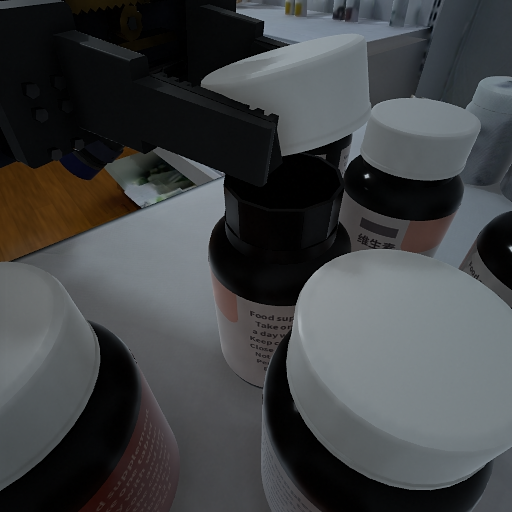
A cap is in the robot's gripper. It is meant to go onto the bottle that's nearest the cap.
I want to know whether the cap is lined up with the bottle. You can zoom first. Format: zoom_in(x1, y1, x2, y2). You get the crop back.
zoom_in(180, 20, 400, 240)
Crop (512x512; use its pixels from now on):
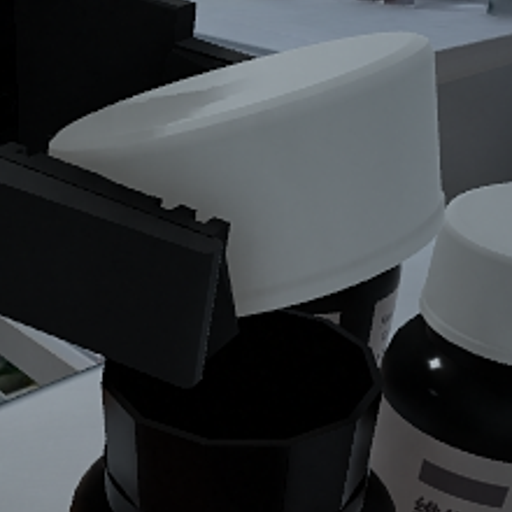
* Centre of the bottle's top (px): (239, 364)
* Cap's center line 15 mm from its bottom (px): (235, 125)
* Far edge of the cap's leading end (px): (263, 202)
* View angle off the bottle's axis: 60°
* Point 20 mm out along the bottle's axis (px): (247, 228)
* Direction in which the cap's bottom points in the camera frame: [0.24, 0.78, 0.58]
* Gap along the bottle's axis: 17 mm
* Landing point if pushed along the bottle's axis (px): (250, 361)
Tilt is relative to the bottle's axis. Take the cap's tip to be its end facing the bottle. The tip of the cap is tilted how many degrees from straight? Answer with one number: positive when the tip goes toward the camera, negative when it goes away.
+5°
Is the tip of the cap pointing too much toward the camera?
Yes
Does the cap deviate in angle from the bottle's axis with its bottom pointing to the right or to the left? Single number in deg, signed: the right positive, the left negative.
14
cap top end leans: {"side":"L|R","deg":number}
{"side":"L","deg":14}
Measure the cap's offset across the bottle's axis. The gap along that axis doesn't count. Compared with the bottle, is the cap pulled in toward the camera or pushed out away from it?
Pushed out
